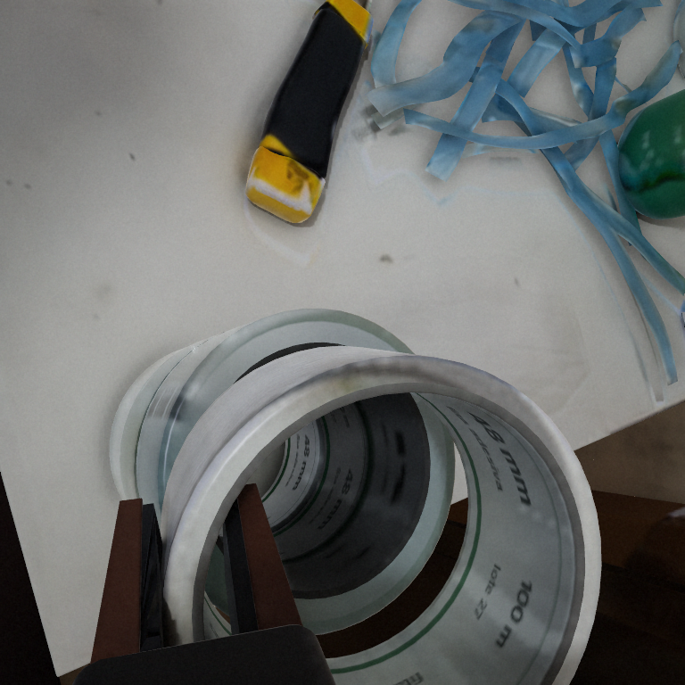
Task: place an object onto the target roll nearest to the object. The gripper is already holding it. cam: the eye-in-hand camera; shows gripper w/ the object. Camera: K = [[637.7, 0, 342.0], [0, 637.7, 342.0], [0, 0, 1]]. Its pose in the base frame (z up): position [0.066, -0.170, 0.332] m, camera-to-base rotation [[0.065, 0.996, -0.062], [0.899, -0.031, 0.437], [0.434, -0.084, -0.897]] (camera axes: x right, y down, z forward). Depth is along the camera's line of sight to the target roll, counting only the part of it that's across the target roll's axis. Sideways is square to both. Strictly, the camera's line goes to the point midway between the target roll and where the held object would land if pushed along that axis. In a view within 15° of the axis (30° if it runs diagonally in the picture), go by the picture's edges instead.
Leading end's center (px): (337, 516)
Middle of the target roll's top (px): (324, 467)
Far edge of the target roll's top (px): (452, 507)
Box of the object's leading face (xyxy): [160, 345, 490, 684]
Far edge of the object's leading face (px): (480, 559)
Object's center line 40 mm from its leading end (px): (391, 574)
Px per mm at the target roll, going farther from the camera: 2.8
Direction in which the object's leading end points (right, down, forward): [-0.28, -0.04, 0.96]
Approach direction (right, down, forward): [-0.43, 0.08, 0.90]
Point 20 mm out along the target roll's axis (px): (351, 474)
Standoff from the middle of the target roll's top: 36.1 mm
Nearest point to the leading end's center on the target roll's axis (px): (378, 480)
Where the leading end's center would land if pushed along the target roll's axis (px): (288, 497)
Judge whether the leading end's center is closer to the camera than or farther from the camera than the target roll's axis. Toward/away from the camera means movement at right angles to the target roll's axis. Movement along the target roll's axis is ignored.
Closer
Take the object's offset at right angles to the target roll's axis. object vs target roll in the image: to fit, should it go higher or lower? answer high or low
high
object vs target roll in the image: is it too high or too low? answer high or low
low
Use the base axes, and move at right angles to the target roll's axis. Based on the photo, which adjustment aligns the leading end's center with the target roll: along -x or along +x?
-x
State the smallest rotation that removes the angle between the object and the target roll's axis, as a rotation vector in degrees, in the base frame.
[-10, -6, 0]
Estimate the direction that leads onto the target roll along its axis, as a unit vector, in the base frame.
[0.00, 0.00, -1.00]
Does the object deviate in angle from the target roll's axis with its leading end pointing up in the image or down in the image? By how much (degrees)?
Up, 9.7 degrees
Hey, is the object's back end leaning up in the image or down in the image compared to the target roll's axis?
Down
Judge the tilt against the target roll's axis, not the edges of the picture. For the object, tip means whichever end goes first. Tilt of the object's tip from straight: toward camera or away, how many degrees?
Away, 6.7°
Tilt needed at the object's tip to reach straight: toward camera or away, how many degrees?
Toward, 6.7°
